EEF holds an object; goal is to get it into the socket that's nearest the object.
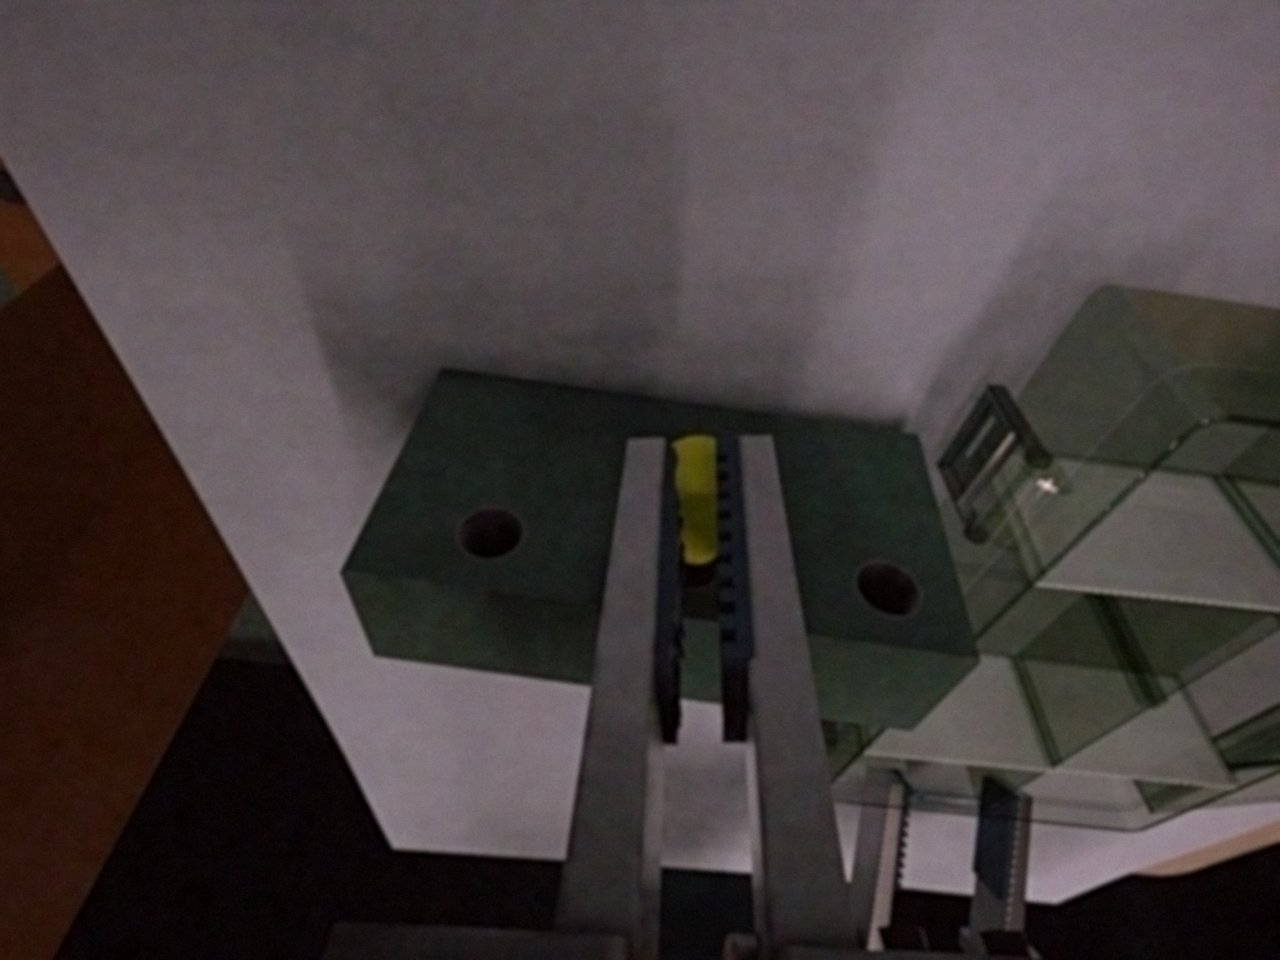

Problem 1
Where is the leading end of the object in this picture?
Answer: [696, 548]

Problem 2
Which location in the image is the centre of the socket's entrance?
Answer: [689, 560]

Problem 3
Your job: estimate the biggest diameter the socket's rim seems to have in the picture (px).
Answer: 63 px

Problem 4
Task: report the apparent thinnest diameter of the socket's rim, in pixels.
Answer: 50 px

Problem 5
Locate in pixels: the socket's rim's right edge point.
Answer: [720, 569]

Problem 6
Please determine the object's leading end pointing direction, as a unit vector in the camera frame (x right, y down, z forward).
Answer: [0.04, 0.65, 0.75]

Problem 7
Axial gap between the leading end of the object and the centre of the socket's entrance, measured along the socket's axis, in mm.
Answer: 3.8 mm

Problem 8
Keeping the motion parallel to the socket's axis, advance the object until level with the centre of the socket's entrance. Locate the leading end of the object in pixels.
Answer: [692, 560]

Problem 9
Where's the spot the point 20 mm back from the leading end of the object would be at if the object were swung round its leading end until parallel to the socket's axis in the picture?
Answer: [715, 477]

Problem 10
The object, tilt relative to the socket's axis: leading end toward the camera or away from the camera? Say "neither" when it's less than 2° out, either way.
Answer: away

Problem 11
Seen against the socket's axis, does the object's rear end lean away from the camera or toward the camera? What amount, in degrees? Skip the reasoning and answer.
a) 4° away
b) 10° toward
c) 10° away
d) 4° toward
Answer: d

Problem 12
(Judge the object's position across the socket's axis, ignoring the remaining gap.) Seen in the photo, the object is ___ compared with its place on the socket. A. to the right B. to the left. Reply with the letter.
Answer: A

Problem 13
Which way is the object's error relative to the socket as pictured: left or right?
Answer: Right

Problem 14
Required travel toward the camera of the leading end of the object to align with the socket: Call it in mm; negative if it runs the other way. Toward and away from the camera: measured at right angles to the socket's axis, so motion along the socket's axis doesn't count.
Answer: 0.2
